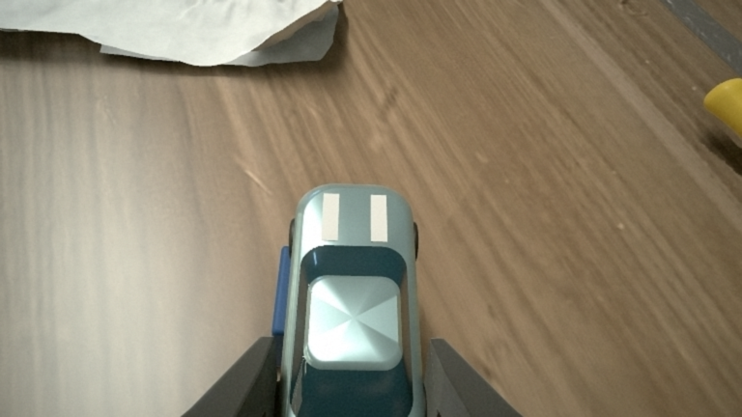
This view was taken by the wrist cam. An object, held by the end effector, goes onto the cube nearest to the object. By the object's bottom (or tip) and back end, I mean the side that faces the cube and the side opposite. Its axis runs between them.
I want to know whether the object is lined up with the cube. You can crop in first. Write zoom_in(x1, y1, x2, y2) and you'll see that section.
zoom_in(230, 137, 510, 417)
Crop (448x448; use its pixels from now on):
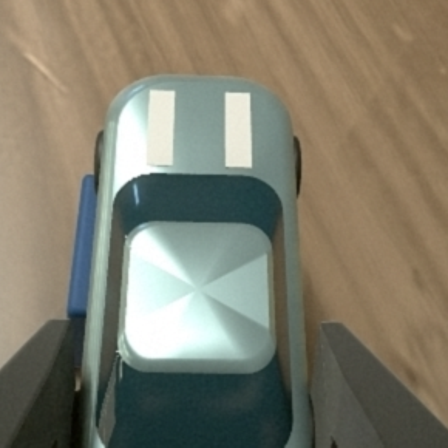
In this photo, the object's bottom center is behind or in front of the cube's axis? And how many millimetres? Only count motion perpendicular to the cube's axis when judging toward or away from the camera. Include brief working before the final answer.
Bottom at [194, 303], cube at [153, 244]
Gap along the axis ≈ 3.5 mm
Pushed straight on, it lands at [191, 312]
Its miss has a component of 55.7 px toward the viewer
Scale that way ≈ 5.81 px/mm
Offset = 55.7 / 5.81 = 9.6 mm
Answer: 9.6 mm in front
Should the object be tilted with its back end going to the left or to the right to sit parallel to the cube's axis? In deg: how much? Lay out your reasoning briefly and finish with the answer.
Bottom at [194, 303]
20 mm back along its center line: [198, 243]
If it were straight, that would be at [213, 244]
The difference has a component of 15.0 px to the left
At about 7.46 px/mm, that's 15.0 / 7.46 = 2.0 mm
Its back end leans asin(2.0 / 20) = 6° that way, so its bottom points to the right
Answer: 6 degrees right
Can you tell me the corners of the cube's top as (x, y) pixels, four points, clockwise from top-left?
[80, 170], [231, 182], [232, 325], [64, 315]
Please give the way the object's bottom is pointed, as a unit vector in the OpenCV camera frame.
[-0.06, 0.58, 0.82]
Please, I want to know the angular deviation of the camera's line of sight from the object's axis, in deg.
23
